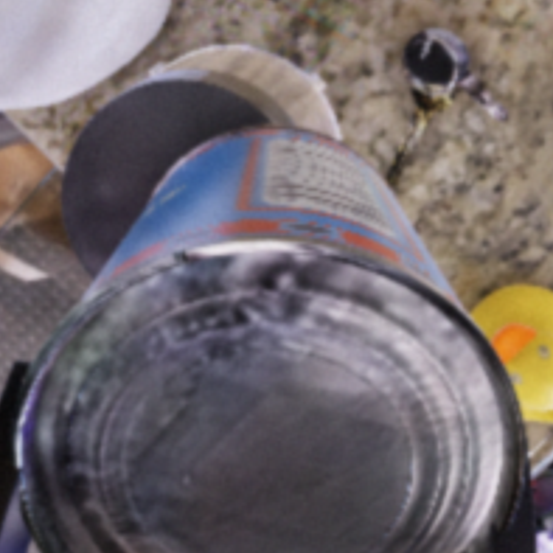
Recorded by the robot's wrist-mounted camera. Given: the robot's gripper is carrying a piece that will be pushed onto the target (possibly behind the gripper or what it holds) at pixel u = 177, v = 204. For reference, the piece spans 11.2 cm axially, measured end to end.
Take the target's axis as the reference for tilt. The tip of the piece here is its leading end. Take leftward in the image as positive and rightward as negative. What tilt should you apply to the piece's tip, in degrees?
-3°

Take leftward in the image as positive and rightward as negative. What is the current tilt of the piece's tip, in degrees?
3°

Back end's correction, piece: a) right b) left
b

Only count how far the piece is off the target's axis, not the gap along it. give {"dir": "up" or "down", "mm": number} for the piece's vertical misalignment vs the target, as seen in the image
{"dir": "down", "mm": 13.1}

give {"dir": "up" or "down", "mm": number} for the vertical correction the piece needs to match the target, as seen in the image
{"dir": "up", "mm": 13.1}

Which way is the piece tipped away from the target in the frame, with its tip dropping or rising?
rising

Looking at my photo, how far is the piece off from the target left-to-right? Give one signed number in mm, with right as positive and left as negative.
+28.8 mm

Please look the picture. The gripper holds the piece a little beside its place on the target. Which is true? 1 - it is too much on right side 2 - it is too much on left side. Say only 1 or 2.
1
